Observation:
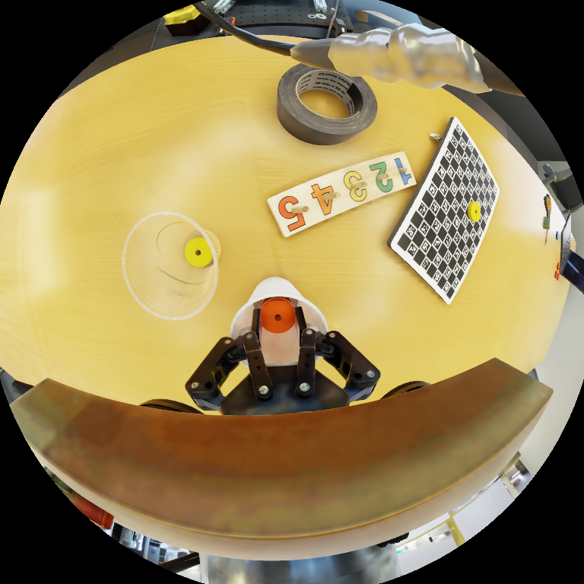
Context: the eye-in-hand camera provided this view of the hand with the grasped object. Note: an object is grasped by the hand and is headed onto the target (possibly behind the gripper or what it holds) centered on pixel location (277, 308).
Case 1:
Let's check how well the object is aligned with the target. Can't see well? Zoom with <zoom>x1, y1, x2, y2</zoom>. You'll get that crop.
<zoom>230, 260, 330, 360</zoom>
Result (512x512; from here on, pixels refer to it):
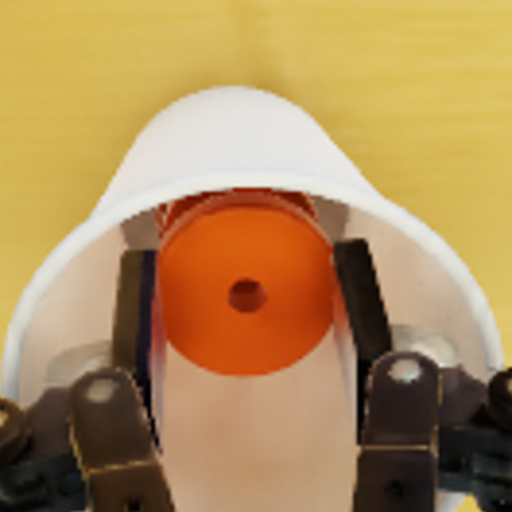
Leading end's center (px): [244, 277]

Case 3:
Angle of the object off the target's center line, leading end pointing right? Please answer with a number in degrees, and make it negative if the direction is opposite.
-0.9

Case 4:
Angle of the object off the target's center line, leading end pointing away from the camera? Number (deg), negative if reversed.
0.3

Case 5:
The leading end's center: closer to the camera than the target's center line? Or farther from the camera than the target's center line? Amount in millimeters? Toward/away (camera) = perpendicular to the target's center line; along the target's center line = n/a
7 mm closer

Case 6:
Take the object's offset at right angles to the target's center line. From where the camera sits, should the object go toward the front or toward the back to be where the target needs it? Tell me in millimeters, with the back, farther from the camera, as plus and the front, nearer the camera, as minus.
+7 mm
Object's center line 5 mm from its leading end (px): [245, 287]

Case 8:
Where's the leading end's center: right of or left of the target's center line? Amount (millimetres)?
0 mm

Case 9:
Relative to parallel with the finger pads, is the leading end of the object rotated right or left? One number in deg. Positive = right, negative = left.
-1.9
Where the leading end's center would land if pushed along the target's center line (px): [237, 221]
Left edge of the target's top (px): [162, 257]
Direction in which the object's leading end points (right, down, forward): [-0.13, -0.31, 0.94]
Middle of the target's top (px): [242, 248]
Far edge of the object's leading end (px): [253, 358]
